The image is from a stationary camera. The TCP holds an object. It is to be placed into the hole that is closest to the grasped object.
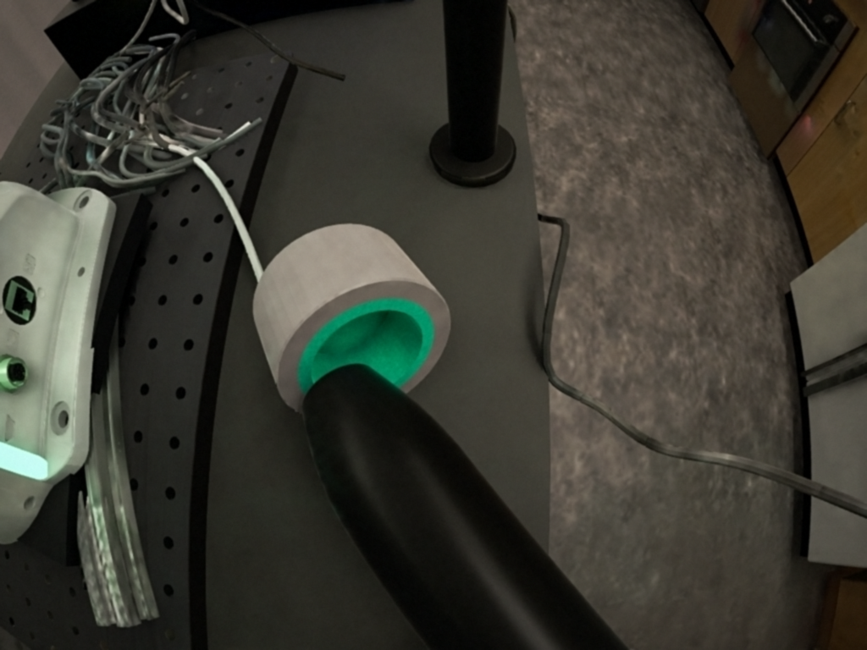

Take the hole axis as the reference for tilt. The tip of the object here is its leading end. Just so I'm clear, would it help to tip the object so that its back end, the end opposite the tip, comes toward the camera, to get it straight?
Yes

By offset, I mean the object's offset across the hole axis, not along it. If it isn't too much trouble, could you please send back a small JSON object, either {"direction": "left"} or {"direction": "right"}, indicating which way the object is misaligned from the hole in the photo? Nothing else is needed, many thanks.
{"direction": "left"}

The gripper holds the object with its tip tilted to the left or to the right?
The tip is tilted to the left.
